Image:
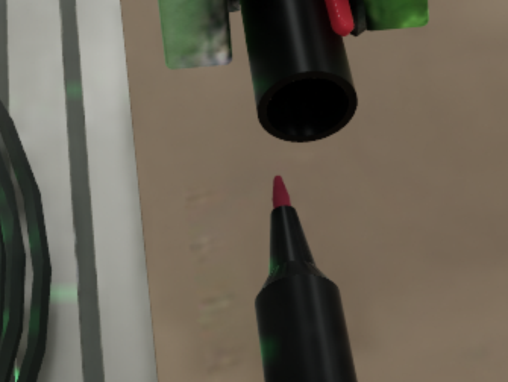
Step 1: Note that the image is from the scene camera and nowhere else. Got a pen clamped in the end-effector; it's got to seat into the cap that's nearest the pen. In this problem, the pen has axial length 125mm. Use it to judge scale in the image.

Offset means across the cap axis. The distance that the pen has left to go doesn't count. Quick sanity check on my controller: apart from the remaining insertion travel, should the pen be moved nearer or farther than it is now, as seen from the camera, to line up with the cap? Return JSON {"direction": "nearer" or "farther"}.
{"direction": "nearer"}
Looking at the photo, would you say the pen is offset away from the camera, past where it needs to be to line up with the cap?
Yes
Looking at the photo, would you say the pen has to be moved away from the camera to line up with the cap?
No
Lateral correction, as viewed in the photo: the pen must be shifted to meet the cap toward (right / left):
Right
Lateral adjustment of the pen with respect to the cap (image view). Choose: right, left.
Right
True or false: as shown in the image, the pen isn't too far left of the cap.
False
